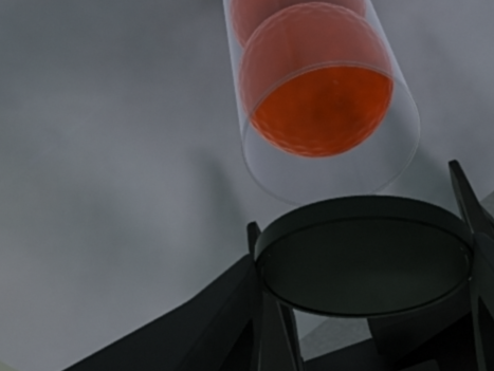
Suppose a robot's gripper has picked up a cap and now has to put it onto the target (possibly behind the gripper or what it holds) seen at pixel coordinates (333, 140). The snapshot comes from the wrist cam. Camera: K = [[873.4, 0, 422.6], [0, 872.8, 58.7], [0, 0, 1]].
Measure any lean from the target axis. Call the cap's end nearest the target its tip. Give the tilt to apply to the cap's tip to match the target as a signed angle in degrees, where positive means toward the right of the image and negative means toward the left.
-12.8°
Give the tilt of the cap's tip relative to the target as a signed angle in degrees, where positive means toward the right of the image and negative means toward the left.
+12.8°
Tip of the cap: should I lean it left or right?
Left.
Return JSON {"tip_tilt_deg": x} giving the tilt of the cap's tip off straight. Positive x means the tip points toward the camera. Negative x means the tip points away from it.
{"tip_tilt_deg": 16.3}
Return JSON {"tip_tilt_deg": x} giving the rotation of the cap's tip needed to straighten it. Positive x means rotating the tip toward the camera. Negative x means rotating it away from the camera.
{"tip_tilt_deg": -16.3}
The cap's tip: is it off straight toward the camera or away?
Toward, by 16.3°.
